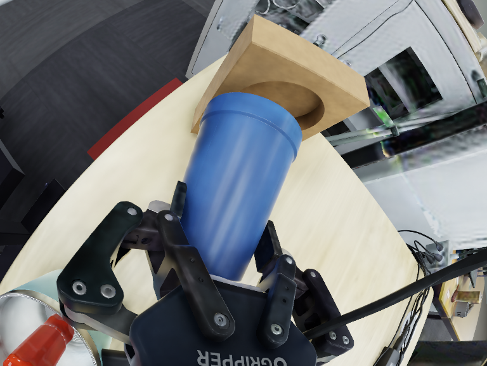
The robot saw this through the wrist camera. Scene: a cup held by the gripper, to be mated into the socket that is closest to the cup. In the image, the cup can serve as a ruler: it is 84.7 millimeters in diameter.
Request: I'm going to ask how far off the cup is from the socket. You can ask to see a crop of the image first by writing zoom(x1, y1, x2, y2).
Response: zoom(110, 0, 410, 300)
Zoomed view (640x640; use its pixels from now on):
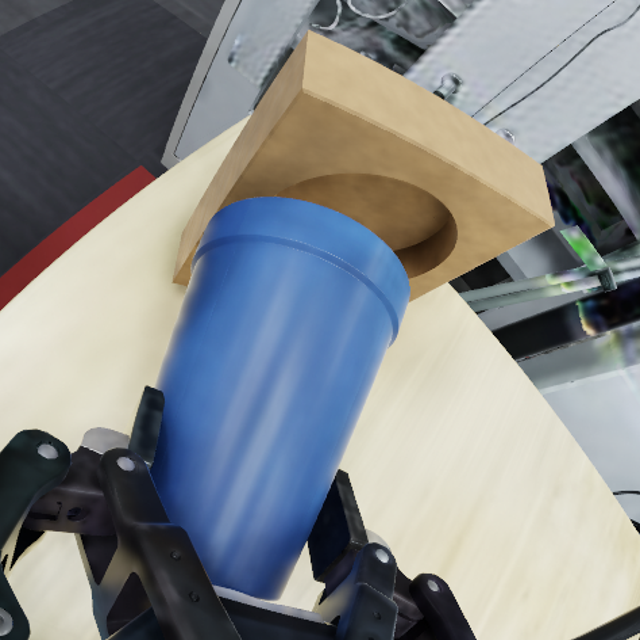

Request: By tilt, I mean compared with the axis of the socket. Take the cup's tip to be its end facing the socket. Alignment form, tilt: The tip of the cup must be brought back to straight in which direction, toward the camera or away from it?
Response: The tip must be brought back 6° toward the camera.

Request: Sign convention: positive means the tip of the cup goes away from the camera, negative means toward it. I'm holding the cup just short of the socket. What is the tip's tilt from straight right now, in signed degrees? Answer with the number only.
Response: 6

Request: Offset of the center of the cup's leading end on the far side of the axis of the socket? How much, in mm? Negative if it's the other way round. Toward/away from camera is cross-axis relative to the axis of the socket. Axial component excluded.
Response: -6.4

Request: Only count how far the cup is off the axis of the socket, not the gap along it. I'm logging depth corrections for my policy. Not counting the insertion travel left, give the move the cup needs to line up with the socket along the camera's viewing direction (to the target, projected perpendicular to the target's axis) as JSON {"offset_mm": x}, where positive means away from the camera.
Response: {"offset_mm": 6.4}

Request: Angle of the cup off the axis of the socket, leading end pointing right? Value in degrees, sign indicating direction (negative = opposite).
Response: 13

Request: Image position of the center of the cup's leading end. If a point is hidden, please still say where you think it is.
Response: (304, 272)

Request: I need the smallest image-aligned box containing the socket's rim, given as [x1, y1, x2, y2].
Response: [256, 173, 457, 284]

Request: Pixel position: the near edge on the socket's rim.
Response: (365, 173)

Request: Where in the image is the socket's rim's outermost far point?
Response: (350, 284)

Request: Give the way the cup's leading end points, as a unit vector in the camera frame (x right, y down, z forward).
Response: [0.32, -0.89, 0.33]

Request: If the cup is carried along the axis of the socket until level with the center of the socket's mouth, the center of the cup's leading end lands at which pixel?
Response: (308, 226)
